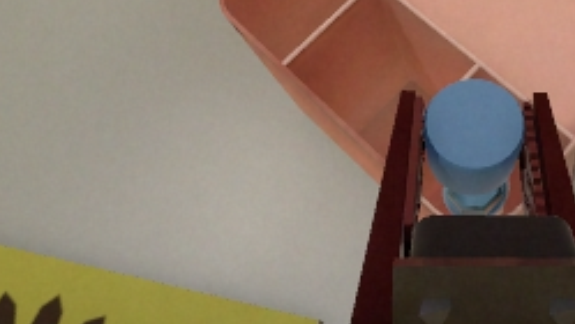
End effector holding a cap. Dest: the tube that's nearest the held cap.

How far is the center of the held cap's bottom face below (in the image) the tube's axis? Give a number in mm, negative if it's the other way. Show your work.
Leading end at (471, 154), tube at (474, 181)
Gap along the axis ≈ 43.8 mm
Pushed straight on, it lands at (478, 188)
Its miss has a component of 7.3 px toward the bottom of the picture
Scale that way ≈ 2.92 px/mm
Offset = 7.3 / 2.92 = 2.5 mm
So: 2.5

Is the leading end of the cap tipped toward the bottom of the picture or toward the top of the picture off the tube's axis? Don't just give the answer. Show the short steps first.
Leading end at (471, 154)
20 mm back along its center line: (474, 123)
If it were straight, that would be at (467, 133)
The difference has a component of 11.2 px toward the top of the picture
At about 3.67 px/mm, that's 11.2 / 3.67 = 3.1 mm
Its back end leans asin(3.1 / 20) = 9° that way, so its leading end points toward the bottom of the picture
So: down

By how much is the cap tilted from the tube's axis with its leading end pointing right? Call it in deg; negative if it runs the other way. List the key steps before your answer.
Leading end at (471, 154)
20 mm back along its center line: (474, 123)
If it were straight, that would be at (467, 133)
The difference has a component of 7.0 px right
At about 3.74 px/mm, that's 7.0 / 3.74 = 1.9 mm
Its back end leans asin(1.9 / 20) = 5° that way, so its leading end points left
So: -5
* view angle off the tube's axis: 13°
